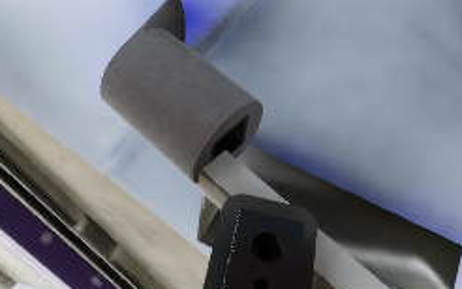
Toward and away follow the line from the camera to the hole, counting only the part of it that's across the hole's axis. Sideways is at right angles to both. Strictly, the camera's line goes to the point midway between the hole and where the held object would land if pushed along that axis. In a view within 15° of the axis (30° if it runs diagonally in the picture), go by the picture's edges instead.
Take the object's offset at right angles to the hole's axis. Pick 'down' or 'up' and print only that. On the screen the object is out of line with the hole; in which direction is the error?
down
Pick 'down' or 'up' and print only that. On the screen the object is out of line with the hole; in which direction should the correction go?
up
